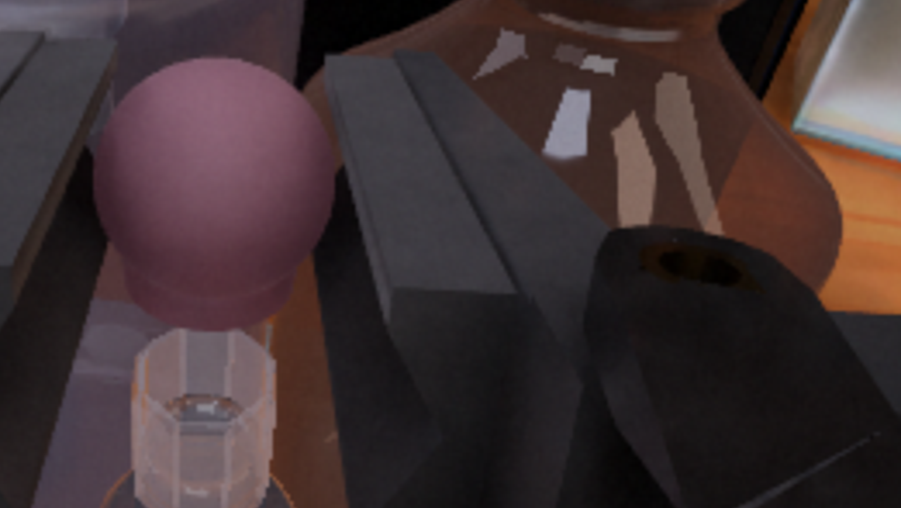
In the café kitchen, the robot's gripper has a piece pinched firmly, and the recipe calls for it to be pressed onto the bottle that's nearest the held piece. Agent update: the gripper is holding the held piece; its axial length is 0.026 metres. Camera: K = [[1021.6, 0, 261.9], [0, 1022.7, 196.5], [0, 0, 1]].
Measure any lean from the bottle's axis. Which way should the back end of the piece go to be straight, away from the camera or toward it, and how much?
Toward the camera, 4 degrees.
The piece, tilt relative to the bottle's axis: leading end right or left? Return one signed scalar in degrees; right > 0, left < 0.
-1
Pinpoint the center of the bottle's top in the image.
[206, 373]
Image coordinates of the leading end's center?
[209, 275]
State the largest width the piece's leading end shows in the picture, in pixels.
171 px
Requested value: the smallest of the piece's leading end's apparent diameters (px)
108 px
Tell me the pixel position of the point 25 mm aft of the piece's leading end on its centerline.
[220, 77]
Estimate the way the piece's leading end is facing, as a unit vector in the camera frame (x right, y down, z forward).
[-0.08, 0.82, 0.56]
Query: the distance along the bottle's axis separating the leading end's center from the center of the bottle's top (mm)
16.5 mm
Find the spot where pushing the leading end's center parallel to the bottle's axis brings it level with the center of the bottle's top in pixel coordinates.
[204, 373]
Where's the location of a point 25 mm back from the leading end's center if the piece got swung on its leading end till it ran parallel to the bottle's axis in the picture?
[217, 87]
